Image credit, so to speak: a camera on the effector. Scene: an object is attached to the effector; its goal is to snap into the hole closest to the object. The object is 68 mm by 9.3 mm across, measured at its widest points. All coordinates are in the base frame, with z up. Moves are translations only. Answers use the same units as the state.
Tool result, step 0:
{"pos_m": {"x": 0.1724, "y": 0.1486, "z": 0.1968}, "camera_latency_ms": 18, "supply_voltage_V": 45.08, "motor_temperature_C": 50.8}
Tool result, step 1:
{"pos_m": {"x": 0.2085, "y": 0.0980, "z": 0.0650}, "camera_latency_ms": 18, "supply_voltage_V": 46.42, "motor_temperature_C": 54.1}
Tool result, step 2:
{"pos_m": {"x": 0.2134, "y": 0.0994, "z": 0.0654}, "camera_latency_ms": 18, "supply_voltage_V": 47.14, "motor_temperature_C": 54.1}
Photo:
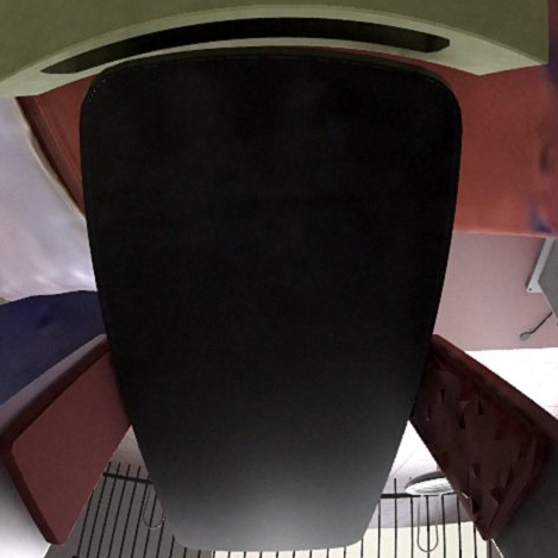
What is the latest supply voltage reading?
47.14 V
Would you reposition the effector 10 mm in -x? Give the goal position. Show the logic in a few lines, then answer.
Now at {"x": 0.2134, "y": 0.0994, "z": 0.0654}
Move by {"x": -0.0100, "y": 0.0000, "z": 0.0000}
x: 0.2134 - 0.0100 = 0.2034
y: 0.0994 + 0.0000 = 0.0994
z: 0.0654 + 0.0000 = 0.0654
=> {"x": 0.2034, "y": 0.0994, "z": 0.0654}
